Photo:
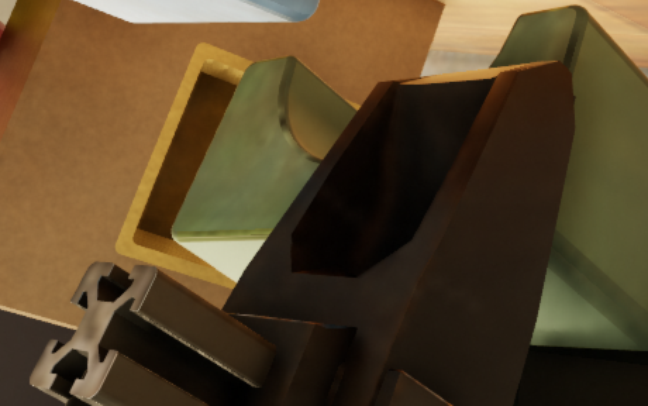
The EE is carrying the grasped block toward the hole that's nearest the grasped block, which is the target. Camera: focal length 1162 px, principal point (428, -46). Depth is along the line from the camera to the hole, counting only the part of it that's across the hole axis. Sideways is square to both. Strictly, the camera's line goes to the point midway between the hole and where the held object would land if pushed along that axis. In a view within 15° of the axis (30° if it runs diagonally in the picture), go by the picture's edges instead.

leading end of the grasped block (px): (276, 197)
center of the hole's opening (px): (255, 178)
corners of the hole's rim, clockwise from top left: (204, 56), (368, 121), (305, 297), (130, 242)
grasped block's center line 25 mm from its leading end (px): (400, 189)
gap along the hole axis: 28.6 mm
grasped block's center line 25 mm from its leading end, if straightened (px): (344, 223)

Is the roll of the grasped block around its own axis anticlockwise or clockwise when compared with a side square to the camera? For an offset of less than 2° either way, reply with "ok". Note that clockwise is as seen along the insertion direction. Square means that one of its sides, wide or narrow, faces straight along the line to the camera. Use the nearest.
clockwise

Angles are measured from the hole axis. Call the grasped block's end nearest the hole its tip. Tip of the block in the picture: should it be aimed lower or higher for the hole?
higher

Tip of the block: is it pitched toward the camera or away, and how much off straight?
Toward, 17.2°

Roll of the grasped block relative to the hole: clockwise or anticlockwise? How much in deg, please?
12.4° clockwise

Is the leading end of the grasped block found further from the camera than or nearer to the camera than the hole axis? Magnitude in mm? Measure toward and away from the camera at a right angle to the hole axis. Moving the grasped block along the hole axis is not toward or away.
6.8 mm nearer

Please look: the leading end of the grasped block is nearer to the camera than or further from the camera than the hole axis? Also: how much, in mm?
6.8 mm nearer
